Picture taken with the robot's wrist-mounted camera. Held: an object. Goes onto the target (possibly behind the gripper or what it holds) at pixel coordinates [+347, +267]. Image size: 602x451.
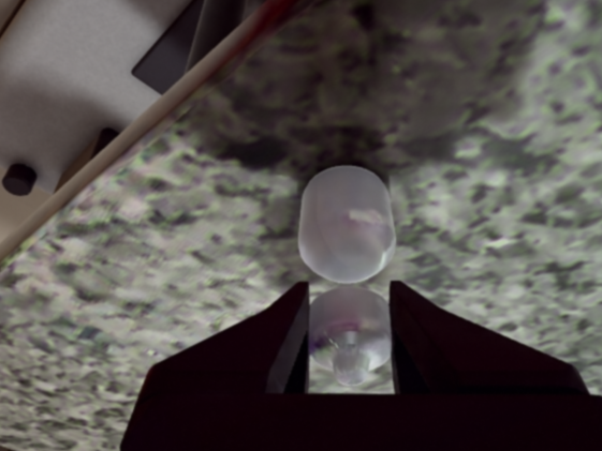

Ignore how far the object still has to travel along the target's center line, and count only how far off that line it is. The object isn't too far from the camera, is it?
No, it isn't.
